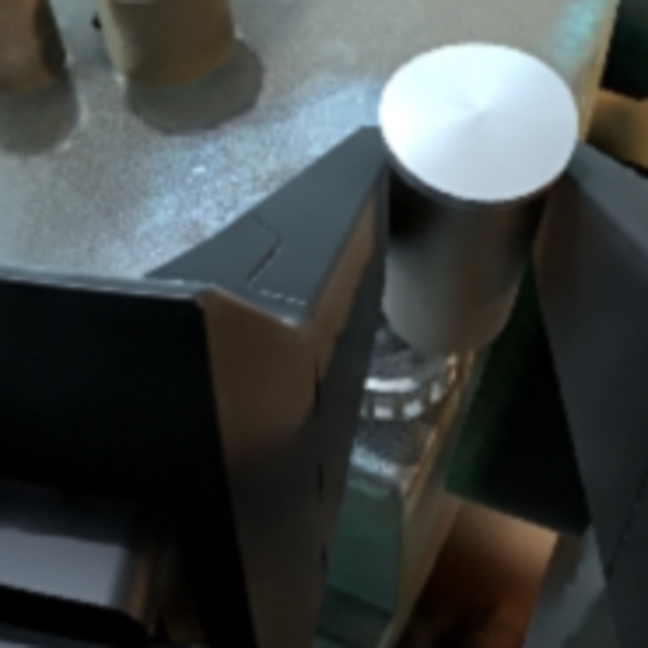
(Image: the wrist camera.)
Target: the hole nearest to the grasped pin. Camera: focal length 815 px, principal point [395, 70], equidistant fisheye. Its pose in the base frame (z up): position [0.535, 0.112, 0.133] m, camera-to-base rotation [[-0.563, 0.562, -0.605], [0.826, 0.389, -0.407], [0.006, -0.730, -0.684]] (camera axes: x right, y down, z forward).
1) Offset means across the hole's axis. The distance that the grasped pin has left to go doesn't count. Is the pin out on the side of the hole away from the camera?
No

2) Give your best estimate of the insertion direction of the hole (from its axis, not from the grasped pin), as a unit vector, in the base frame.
[0.00, 0.00, -1.00]
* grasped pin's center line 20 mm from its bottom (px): [458, 233]

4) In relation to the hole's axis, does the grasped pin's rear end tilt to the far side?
no

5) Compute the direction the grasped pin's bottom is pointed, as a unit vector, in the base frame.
[-0.07, -0.07, -1.00]
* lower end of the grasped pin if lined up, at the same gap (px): [386, 288]
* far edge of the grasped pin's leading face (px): [448, 242]
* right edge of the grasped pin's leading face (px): [510, 301]
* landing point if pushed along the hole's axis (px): [442, 335]
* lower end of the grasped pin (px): [446, 298]

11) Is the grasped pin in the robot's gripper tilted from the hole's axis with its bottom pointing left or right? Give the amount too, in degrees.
1° left

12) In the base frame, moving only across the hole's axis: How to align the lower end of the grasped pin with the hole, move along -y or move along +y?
-y

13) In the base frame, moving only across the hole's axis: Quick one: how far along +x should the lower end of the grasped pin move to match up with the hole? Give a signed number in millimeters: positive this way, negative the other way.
3.8
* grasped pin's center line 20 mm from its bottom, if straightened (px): [455, 222]
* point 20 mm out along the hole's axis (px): [386, 261]

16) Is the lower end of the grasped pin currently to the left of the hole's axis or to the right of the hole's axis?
right
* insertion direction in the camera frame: [-0.01, 0.73, 0.68]
